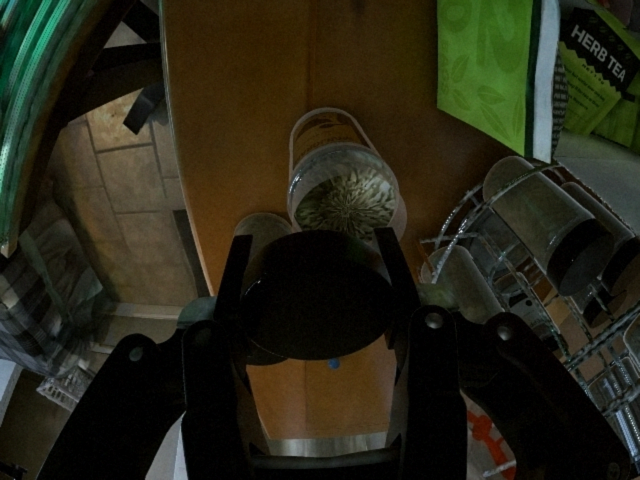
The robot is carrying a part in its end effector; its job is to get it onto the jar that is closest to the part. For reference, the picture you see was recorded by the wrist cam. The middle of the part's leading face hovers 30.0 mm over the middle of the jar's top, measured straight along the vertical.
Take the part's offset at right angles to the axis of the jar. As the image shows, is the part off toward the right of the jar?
No
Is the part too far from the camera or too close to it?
Too far from the camera, by 6.9 mm.
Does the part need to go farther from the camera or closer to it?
Closer to the camera, by 6.9 mm.
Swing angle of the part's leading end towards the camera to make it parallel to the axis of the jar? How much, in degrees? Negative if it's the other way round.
1
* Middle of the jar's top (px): (346, 210)
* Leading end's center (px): (315, 289)
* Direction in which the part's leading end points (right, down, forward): [-0.07, -0.59, 0.80]
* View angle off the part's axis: 46°
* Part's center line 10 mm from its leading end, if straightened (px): (318, 315)
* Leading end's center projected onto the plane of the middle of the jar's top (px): (310, 231)
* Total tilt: 1°
